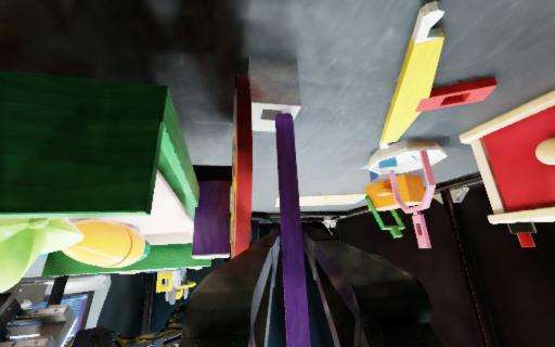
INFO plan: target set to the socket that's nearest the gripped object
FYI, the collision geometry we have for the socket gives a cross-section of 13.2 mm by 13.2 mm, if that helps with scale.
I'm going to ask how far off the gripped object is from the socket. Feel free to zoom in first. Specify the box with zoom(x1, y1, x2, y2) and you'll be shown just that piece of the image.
zoom(240, 90, 350, 200)
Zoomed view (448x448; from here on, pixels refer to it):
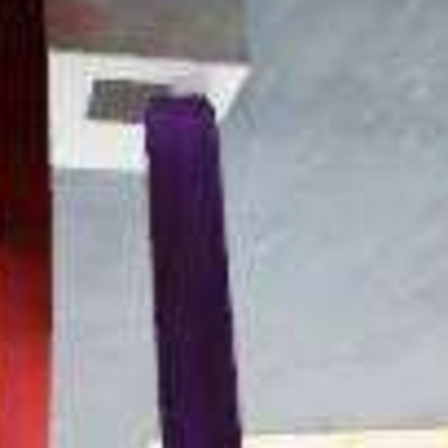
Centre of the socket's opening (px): [127, 102]
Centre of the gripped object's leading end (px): [178, 108]
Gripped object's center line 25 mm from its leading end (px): [187, 247]
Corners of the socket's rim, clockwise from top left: [94, 77], [174, 83], [157, 126], [83, 121]
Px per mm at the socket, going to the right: 5.9
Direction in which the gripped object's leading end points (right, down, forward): [-0.05, -0.96, 0.26]
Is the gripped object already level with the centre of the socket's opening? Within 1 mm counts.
Yes
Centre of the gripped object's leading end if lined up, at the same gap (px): [127, 105]
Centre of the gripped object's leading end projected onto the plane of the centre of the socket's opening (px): [178, 105]
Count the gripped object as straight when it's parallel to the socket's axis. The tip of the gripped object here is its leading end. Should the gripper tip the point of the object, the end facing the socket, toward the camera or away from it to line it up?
Away from it
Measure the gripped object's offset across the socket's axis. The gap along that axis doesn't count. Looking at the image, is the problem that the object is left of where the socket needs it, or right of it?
It's right of it.
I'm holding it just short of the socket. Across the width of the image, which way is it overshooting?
To the right.
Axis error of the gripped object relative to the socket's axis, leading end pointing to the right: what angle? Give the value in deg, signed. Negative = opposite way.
0
